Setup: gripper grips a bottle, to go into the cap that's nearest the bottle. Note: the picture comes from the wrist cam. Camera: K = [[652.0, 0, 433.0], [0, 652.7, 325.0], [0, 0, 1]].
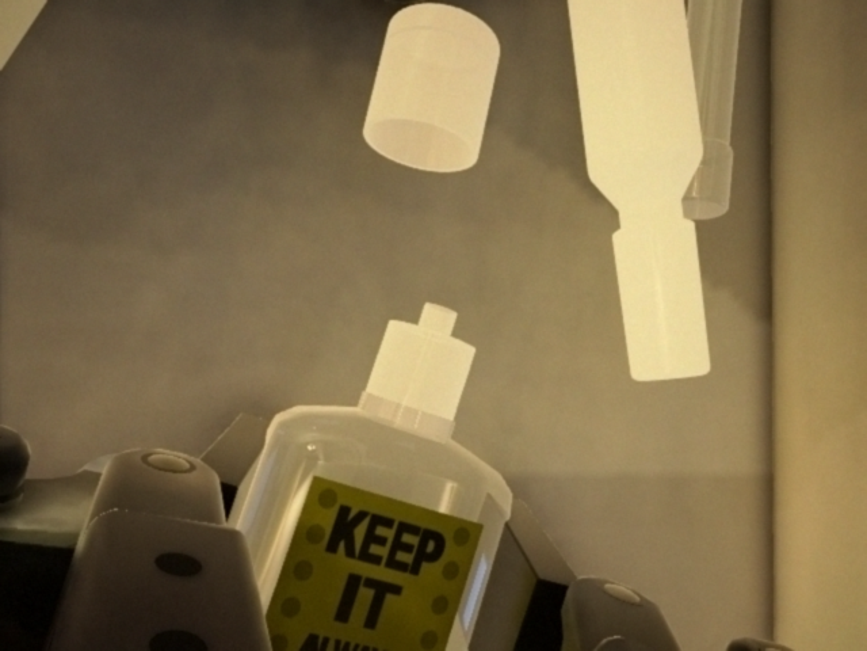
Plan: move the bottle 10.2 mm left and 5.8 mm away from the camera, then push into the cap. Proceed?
No. Swing the bottle's tail end 6 deg right and 2 deg toward the camera, pivoting on its leading end. Then make that move, and push it straight in.
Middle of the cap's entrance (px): (420, 146)
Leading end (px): (441, 308)
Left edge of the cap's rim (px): (367, 133)
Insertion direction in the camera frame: [0.21, -0.97, 0.16]
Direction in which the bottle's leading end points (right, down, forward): [0.31, -0.94, 0.12]
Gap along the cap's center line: 31.2 mm
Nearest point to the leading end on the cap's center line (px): (385, 302)
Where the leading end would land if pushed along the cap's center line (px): (476, 145)
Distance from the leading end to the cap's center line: 11.7 mm
